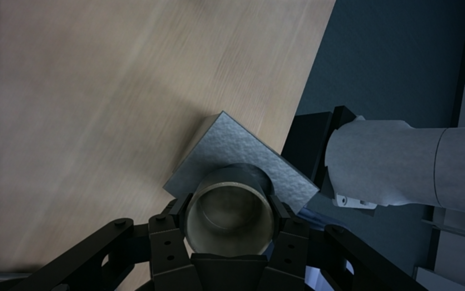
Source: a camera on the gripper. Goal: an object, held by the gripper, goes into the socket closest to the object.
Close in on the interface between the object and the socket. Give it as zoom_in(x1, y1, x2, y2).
zoom_in(160, 110, 310, 260)
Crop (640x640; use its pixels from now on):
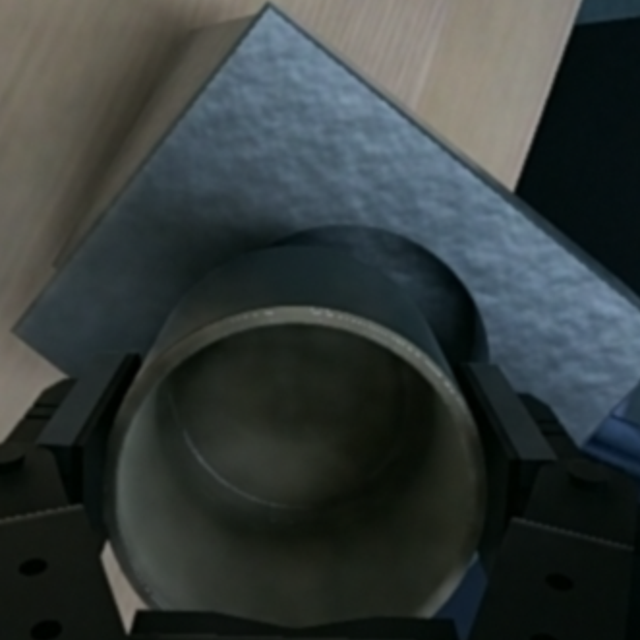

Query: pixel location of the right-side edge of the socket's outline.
(488,382)

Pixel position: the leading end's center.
(296,386)

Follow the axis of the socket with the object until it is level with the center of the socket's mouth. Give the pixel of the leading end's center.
(301,360)

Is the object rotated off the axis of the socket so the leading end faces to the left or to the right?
left

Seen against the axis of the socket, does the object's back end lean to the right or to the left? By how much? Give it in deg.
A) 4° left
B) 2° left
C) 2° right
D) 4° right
D

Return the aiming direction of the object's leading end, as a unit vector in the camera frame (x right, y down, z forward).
[-0.01, -0.14, 0.99]

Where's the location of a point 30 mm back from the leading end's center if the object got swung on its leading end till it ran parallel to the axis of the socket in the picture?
(281,464)

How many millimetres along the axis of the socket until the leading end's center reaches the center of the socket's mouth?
13.1 mm

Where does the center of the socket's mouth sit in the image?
(345,364)

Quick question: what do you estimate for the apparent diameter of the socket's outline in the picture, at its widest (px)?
285 px

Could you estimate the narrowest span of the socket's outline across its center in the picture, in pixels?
271 px

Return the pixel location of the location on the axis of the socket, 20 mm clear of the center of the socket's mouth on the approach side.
(343,406)

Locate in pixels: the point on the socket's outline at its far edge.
(329,496)

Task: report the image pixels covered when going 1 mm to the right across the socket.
4.9
